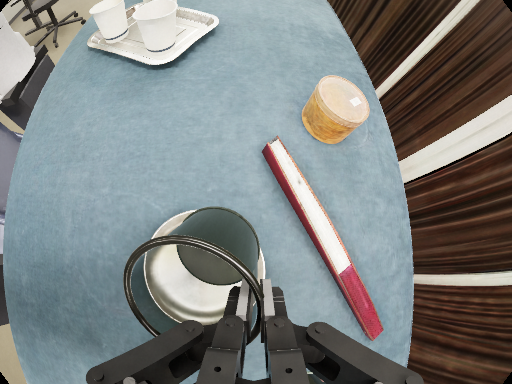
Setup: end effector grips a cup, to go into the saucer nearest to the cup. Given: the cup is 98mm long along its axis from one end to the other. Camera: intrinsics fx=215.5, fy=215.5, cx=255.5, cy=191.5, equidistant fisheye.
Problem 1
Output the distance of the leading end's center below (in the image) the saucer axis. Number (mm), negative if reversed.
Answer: -27.1
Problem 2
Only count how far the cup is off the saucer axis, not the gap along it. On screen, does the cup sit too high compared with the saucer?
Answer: Yes
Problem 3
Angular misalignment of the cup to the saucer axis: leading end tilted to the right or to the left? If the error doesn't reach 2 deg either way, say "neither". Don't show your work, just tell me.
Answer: right
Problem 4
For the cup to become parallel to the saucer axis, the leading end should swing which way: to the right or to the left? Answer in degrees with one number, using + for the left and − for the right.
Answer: +11.5
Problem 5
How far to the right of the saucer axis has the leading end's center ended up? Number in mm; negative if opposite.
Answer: +15.4
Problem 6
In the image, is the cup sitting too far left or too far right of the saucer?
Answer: Right
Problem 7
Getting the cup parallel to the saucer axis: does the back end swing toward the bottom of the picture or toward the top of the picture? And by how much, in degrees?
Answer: up, 22.8 deg
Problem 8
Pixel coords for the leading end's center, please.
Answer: (217, 247)
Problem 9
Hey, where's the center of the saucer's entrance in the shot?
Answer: (203, 271)
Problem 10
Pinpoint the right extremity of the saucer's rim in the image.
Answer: (262, 271)
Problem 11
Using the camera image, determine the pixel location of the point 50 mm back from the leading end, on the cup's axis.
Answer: (204, 271)
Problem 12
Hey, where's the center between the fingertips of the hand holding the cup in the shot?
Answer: (256, 296)
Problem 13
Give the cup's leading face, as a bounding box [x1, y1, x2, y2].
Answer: [177, 206, 259, 283]
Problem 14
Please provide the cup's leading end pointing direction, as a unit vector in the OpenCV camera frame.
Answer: [0.04, -0.13, 0.99]
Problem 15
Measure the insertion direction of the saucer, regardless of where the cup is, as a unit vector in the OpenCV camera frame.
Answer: [-0.18, 0.26, 0.95]
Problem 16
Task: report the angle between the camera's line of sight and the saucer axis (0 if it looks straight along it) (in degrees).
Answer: 7.1 deg
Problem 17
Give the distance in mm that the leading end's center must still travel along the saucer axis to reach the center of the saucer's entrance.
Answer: Can't tell exactly from nearly end-on: probably 18 to 44 mm. A look from the side would settle it.
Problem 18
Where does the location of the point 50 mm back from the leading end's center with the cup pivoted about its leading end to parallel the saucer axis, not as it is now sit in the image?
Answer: (217, 247)
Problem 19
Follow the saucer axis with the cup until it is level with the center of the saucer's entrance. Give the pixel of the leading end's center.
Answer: (217, 247)
